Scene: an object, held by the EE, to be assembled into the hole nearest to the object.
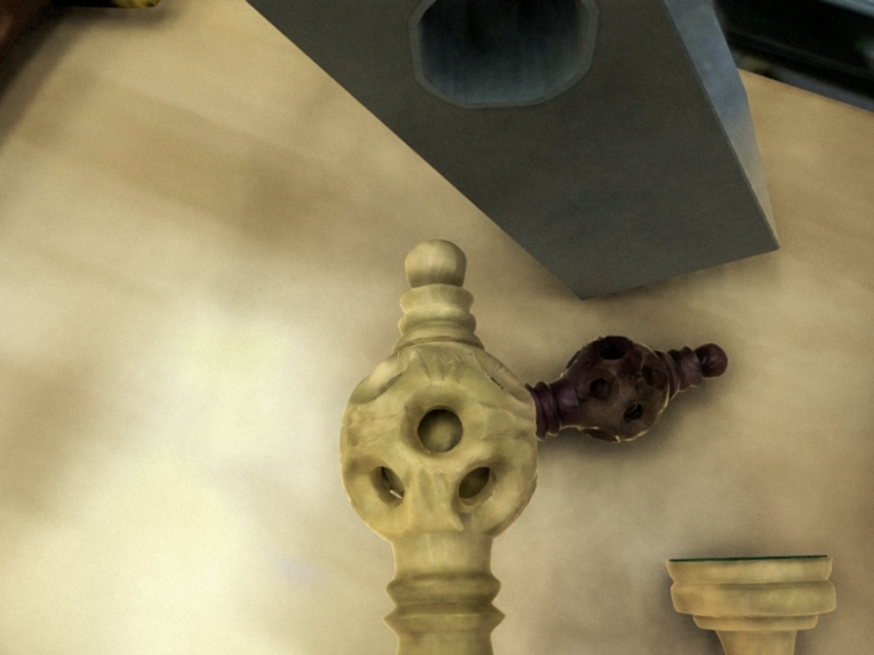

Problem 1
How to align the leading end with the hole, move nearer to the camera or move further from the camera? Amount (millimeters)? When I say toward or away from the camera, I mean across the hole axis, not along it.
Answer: nearer, 2 mm

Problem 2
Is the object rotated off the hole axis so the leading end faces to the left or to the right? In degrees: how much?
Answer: left, 1 degree

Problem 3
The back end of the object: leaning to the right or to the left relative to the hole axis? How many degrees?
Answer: right, 1 degree
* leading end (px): (435, 244)
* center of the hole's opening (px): (502, 46)
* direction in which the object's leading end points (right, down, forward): [-0.03, -0.92, 0.39]
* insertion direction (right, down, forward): [-0.02, -0.92, 0.39]
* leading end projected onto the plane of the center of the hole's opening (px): (431, 59)
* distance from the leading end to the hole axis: 10 mm
